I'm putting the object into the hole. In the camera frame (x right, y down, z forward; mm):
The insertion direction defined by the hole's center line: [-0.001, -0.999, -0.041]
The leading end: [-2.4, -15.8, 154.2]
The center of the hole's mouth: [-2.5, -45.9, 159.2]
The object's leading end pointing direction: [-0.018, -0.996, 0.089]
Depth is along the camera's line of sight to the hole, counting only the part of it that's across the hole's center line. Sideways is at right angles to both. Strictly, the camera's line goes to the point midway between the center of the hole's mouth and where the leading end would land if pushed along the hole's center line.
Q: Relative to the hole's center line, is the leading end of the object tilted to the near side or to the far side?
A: Far side
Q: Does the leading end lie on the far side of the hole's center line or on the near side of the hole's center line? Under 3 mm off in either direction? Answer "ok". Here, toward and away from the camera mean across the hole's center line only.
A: Near side
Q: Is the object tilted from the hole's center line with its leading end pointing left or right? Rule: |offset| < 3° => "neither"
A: neither
